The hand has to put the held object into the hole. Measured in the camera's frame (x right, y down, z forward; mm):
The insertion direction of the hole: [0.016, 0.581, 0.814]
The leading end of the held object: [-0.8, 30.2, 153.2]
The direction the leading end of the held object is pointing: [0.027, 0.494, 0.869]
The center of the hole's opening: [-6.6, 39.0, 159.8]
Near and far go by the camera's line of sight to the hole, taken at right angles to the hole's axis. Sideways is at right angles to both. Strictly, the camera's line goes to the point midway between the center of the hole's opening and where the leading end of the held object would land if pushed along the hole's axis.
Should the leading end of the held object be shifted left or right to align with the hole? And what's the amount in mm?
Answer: Left, 6.2 mm
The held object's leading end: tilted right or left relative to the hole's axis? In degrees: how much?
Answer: Right, 1.2°
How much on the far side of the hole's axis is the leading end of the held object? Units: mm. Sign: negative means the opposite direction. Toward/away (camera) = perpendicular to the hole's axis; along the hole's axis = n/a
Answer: +2.7
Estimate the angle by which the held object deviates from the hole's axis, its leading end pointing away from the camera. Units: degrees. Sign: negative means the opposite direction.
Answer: +5.8
